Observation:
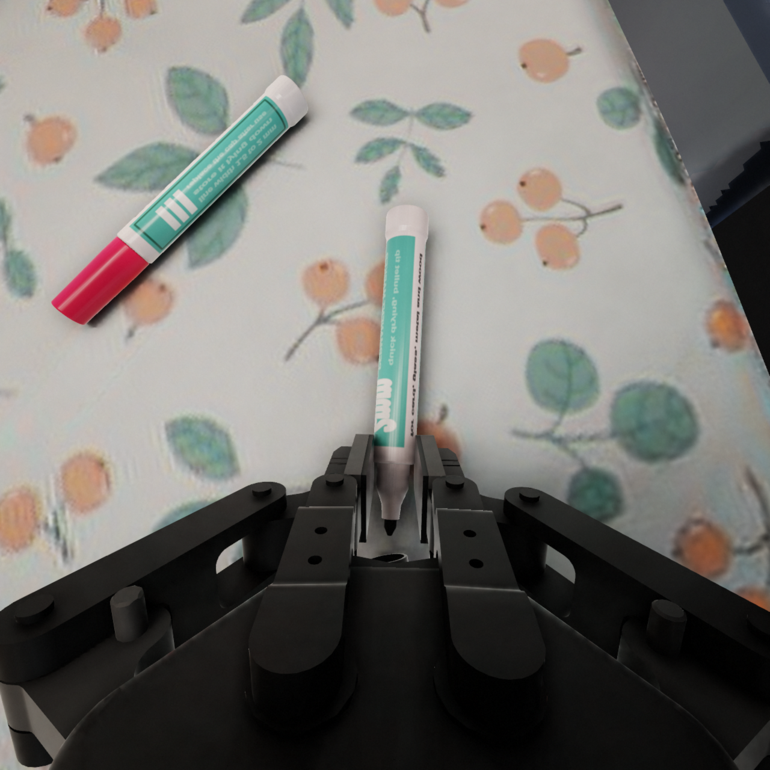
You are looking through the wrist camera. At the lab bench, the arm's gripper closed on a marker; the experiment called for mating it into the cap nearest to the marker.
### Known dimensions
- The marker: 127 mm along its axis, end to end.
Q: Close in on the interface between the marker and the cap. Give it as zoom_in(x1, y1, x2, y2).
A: zoom_in(320, 440, 470, 590)
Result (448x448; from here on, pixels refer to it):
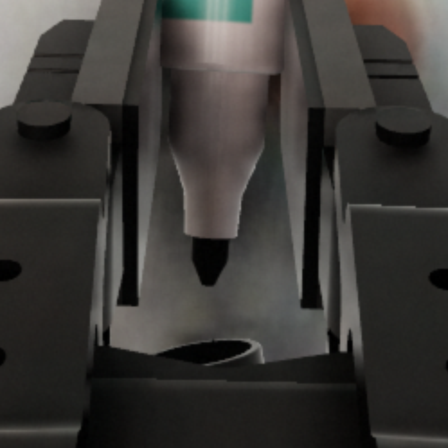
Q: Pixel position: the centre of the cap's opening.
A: (199, 353)
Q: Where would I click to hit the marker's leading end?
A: (208, 284)
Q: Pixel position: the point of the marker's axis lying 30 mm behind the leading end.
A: (222, 38)
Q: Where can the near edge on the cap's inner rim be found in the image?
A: (200, 365)
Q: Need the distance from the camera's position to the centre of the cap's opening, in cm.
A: 16.3 cm
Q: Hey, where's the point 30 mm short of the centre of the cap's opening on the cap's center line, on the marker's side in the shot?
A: (163, 105)
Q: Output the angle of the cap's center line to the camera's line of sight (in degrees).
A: 79°
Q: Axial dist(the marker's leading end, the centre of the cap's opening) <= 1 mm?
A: No
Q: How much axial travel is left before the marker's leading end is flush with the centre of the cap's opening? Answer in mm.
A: 7.8 mm
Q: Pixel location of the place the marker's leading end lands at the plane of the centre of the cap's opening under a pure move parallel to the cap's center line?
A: (217, 351)
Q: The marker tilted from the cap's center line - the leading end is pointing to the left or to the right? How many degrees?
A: Left, 12°
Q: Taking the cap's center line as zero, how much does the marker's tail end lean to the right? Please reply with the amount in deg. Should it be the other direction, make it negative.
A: 12
